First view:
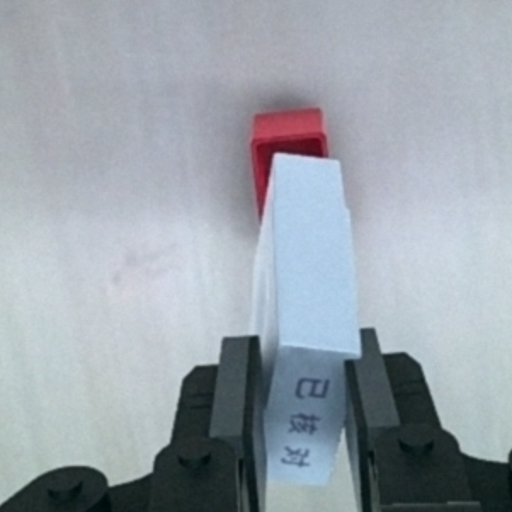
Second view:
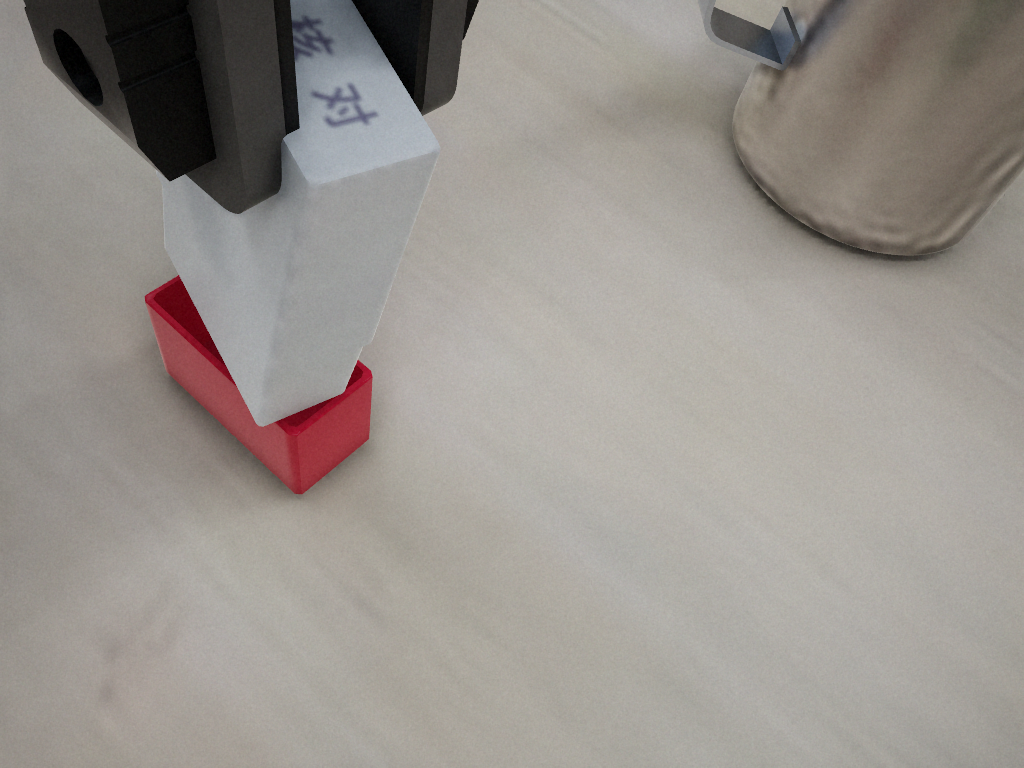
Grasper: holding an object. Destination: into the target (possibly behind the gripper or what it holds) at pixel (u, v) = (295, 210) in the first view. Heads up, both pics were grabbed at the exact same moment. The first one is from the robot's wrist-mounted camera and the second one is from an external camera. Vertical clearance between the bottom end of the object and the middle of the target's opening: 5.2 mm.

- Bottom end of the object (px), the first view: [294, 219]
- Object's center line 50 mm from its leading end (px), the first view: [302, 371]
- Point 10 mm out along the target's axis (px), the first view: [296, 226]
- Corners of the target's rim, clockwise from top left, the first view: [254, 142], [322, 136], [336, 275], [270, 281]
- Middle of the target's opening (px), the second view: [258, 335]
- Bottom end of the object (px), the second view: [254, 317]
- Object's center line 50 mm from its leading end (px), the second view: [287, 111]
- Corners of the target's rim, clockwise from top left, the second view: [149, 297], [226, 250], [367, 373], [293, 431]
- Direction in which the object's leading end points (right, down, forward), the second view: [-0.33, 0.39, 0.86]
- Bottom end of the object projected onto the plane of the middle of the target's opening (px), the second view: [257, 336]
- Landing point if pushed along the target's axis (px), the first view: [294, 211]
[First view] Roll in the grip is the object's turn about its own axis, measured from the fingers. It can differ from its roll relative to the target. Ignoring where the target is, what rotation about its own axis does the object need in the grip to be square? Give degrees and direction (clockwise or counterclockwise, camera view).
13° counterclockwise
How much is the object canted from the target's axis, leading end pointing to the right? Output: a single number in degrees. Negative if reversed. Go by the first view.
-1
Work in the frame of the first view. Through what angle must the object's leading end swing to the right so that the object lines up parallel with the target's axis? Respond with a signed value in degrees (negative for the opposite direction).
1
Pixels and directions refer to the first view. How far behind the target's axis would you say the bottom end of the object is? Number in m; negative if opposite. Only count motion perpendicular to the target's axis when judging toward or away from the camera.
0.000
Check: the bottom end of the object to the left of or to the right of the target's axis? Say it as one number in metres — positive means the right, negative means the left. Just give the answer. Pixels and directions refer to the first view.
0.000
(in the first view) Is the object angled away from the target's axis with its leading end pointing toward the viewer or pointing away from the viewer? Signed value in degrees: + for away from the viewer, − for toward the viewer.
-13
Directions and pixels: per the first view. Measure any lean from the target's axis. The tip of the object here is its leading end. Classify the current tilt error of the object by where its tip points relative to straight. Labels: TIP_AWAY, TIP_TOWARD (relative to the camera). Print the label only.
TIP_TOWARD
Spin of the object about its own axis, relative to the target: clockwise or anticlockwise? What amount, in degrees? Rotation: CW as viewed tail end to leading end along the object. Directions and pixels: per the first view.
Clockwise, 15°
